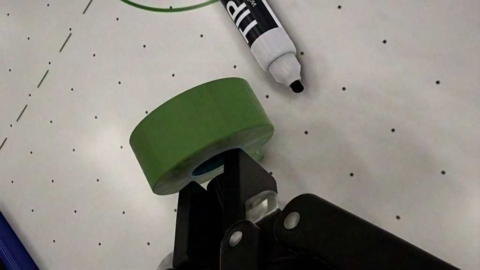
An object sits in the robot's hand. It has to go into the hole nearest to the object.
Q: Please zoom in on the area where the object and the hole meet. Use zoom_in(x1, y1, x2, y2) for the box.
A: zoom_in(160, 110, 270, 220)
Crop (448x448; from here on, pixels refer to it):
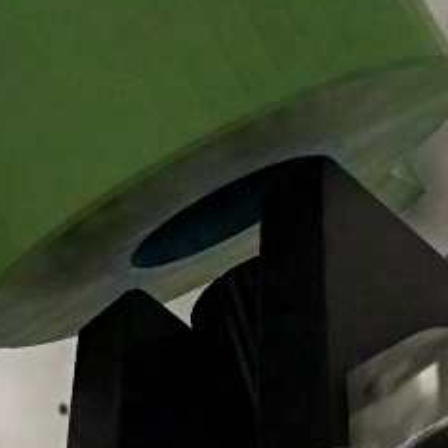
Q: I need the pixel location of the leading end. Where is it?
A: (272, 292)
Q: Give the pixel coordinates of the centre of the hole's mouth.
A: (228, 212)
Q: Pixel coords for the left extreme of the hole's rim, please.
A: (131, 265)
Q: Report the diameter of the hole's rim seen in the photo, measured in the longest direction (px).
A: 219
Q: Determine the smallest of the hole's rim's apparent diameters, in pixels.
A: 49
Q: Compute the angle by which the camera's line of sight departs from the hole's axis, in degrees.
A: 77
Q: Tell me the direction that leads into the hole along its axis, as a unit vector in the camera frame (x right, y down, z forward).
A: [-0.47, -0.84, 0.25]
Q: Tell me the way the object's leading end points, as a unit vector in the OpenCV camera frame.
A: [-0.33, -0.78, 0.53]
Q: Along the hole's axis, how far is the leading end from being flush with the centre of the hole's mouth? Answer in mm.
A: 8.4 mm
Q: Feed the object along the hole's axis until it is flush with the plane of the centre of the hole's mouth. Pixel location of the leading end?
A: (229, 212)
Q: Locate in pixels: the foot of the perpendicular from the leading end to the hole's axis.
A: (270, 292)
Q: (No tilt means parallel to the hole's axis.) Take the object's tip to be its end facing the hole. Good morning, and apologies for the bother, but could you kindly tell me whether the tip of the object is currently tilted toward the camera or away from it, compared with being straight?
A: Away
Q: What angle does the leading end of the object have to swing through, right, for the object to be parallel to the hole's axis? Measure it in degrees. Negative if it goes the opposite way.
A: -7
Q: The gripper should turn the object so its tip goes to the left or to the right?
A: So the tip goes to the left.
